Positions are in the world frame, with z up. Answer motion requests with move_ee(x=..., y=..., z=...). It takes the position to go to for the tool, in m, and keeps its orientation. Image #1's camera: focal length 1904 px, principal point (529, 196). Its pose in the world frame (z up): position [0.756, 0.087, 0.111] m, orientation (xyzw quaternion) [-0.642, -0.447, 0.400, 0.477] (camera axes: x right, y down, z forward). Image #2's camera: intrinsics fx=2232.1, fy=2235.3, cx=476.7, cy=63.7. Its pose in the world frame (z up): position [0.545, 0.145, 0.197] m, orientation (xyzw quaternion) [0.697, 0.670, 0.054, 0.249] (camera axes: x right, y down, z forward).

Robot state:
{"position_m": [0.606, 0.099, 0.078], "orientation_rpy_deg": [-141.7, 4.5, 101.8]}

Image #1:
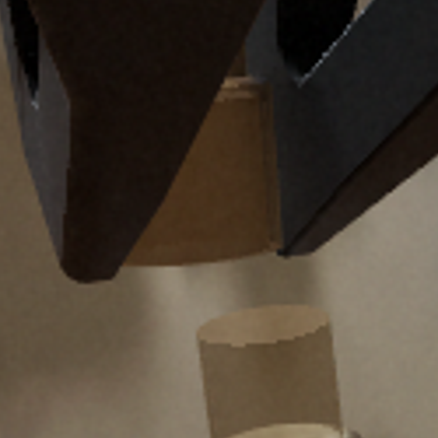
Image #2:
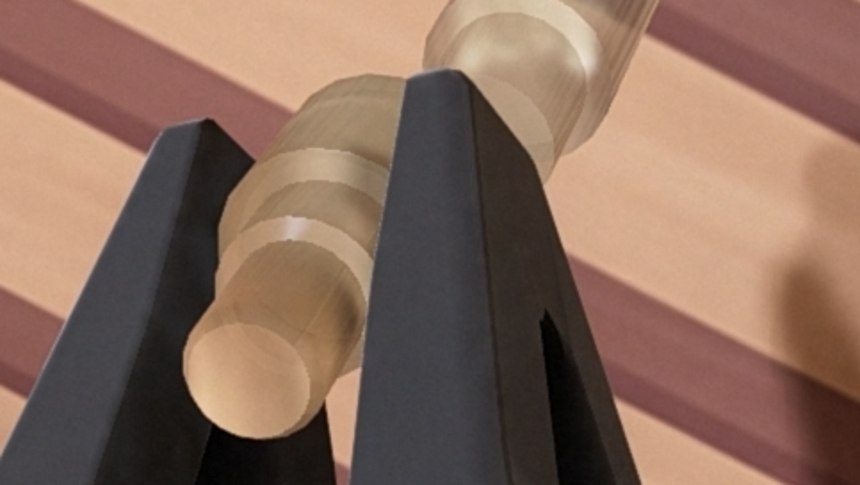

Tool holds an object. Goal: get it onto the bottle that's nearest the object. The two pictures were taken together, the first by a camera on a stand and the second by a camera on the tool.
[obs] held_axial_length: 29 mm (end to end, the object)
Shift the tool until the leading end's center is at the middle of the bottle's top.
move_ee(x=0.607, y=0.104, z=0.072)
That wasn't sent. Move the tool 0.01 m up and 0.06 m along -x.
move_ee(x=0.546, y=0.099, z=0.088)
